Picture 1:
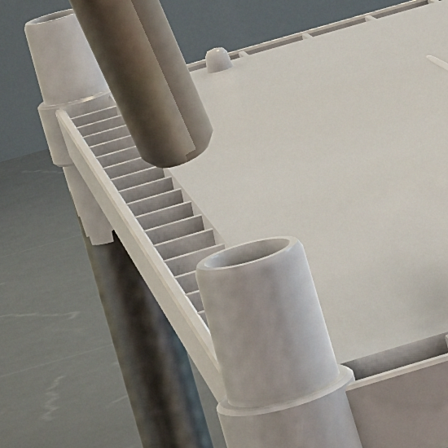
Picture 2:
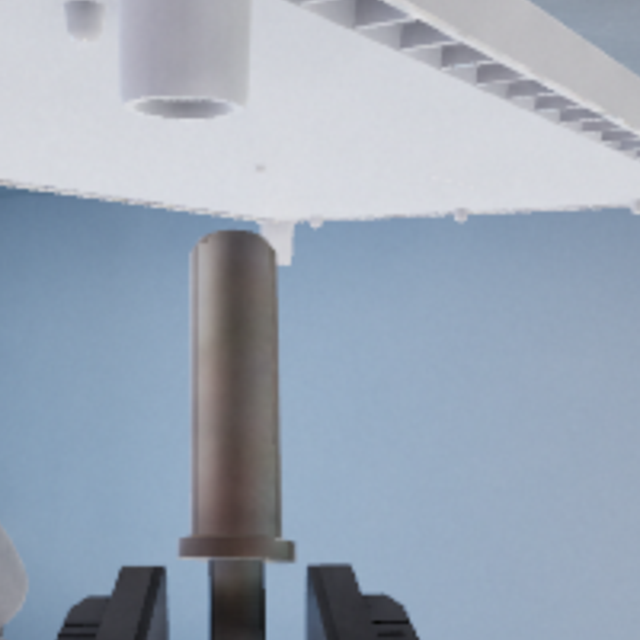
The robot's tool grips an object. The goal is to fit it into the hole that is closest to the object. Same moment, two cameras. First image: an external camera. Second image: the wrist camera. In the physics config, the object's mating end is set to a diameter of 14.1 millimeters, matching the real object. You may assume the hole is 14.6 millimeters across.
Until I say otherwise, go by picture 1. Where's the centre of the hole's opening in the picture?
(247, 252)
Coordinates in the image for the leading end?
(181, 154)
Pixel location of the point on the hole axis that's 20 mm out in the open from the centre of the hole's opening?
(218, 147)
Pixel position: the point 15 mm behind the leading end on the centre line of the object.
(150, 81)
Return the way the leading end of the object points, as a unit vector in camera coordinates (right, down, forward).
[0.33, 0.84, 0.42]
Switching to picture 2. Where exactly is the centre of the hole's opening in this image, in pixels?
(183, 108)
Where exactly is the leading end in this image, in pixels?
(233, 239)
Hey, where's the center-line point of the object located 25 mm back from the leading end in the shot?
(229, 394)
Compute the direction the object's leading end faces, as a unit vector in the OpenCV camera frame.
[0.02, -1.00, 0.06]
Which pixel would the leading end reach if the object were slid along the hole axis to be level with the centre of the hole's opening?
(236, 110)
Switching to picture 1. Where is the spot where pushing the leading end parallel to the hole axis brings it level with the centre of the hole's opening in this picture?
(210, 257)
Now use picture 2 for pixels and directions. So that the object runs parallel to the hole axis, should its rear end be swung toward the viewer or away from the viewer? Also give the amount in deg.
13° away
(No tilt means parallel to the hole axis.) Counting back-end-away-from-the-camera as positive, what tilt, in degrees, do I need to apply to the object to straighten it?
13 degrees
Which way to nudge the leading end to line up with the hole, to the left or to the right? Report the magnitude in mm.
8 mm left
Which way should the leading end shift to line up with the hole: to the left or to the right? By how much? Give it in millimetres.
8 mm left
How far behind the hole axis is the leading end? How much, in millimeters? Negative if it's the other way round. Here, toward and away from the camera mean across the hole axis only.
0
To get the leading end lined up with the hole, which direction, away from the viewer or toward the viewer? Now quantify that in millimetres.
0 mm
